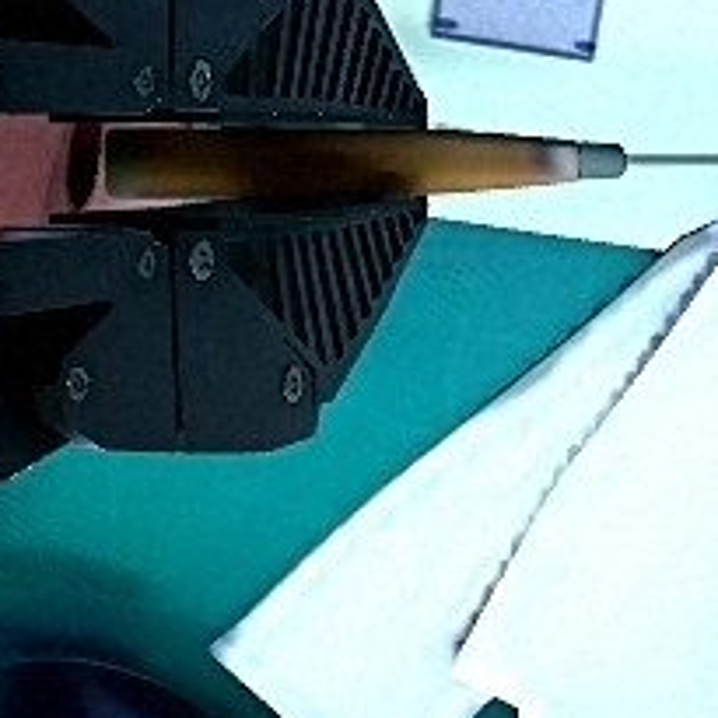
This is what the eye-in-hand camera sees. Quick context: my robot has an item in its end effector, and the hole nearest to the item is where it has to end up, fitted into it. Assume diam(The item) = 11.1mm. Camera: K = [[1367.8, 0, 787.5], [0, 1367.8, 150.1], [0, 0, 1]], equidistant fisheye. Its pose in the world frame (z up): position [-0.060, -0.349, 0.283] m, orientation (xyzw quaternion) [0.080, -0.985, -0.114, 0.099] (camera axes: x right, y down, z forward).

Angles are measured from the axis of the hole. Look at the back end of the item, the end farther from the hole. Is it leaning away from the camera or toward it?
Away

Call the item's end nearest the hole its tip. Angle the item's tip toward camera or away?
away

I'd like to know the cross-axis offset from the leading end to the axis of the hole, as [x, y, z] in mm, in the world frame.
[0.0, -0.8, 0.0]

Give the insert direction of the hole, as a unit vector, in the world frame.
[1.00, 0.00, 0.00]

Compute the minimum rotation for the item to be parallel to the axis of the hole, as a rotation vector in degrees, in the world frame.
[0, 15, -4]

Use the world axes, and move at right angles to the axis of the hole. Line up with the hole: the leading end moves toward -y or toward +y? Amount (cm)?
0.08 cm -y

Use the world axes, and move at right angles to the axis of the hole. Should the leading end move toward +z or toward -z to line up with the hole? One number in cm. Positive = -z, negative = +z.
0.00

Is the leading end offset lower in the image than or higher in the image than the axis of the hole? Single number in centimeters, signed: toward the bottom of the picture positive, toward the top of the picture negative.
0.07

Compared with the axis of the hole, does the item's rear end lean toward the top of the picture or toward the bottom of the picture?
Up

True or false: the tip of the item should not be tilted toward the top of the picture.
False
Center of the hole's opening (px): (85, 156)
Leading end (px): (104, 163)
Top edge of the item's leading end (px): (104, 127)
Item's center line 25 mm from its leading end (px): (261, 163)
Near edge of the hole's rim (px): (69, 153)
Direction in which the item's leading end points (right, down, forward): [-0.90, 0.00, -0.43]
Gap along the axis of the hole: 0.34 cm
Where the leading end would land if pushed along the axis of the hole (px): (85, 160)
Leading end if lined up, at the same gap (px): (105, 158)
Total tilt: 15 degrees
